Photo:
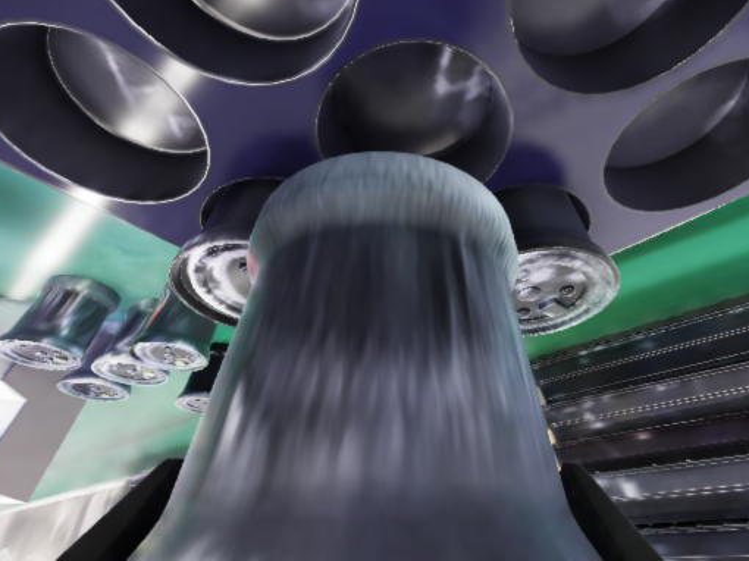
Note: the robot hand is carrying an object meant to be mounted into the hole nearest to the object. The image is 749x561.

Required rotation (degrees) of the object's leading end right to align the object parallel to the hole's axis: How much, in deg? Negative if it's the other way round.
0

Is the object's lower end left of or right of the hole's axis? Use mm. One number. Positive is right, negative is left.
-8.5

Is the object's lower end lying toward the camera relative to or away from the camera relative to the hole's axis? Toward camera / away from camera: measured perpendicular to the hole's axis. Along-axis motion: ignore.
Away

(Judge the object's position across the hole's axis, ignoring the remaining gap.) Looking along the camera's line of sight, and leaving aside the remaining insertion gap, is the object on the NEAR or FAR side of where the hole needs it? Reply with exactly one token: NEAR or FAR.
FAR
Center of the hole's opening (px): (413, 139)
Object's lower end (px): (386, 249)
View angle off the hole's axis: 34°
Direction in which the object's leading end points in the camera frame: [-0.01, -0.71, 0.71]
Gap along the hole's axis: 50.8 mm
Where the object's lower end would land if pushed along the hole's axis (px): (391, 147)
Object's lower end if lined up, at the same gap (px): (416, 241)
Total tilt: 0°
